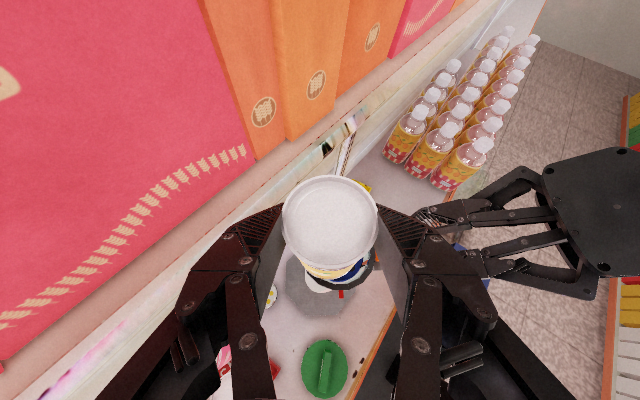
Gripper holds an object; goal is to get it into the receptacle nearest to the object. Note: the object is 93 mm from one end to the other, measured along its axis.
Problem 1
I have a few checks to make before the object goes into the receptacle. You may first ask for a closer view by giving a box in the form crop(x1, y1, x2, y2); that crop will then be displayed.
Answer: crop(220, 160, 390, 330)
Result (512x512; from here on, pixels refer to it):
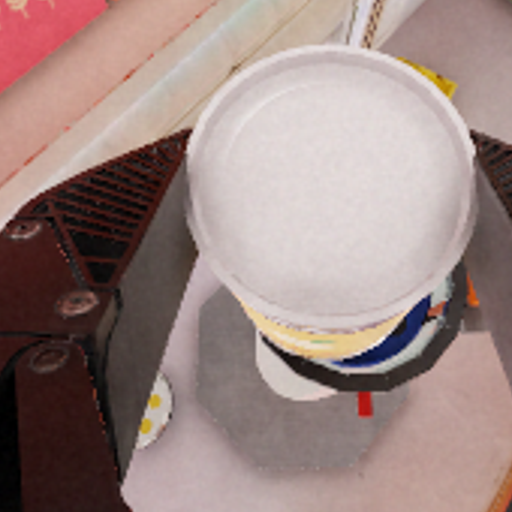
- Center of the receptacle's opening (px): [357, 270]
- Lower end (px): [324, 264]
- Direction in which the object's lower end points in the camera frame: [0.02, 0.41, 0.91]
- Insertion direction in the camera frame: [-0.06, 0.42, 0.90]
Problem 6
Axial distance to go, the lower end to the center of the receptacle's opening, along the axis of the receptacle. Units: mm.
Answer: Hard to tell when looking along the axis: roughly 0 to 10 mm. A look from the side would help.
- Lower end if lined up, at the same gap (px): [358, 267]
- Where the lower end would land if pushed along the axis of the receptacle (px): [323, 267]
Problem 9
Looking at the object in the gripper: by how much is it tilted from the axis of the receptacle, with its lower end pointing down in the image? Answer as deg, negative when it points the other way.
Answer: -1
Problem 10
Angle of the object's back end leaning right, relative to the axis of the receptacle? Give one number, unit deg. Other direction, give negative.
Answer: -5
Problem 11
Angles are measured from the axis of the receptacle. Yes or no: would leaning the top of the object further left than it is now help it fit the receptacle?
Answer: no
